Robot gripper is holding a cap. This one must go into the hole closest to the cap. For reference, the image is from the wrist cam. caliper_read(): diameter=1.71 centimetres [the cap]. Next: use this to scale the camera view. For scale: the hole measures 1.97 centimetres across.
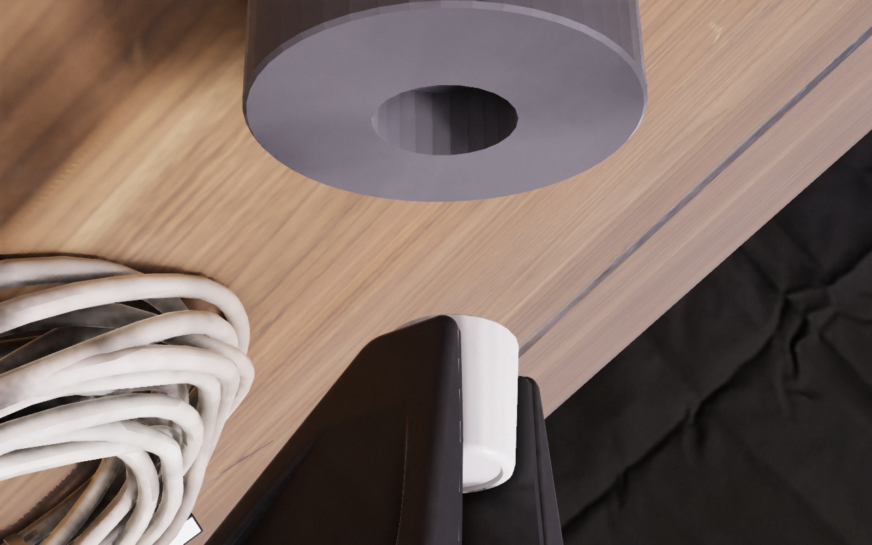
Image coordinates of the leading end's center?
(450, 345)
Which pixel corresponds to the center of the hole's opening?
(445, 122)
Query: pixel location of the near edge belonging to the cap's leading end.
(450, 311)
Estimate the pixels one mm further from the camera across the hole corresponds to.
3.5
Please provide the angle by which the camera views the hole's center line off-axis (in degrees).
62 degrees
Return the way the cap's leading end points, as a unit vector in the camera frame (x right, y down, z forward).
[-0.01, -0.84, 0.54]
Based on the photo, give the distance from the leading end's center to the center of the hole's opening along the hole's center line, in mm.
31.0 mm
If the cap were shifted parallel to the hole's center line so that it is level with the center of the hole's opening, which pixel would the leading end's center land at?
(445, 128)
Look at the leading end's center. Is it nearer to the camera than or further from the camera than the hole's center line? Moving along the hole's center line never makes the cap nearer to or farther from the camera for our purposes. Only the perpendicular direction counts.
Further
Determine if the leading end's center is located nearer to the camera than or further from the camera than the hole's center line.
Further
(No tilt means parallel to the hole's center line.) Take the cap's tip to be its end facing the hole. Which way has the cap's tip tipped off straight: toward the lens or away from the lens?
Away from the lens, by 13°.
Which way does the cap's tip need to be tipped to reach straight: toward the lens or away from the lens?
Toward the lens, by 13°.
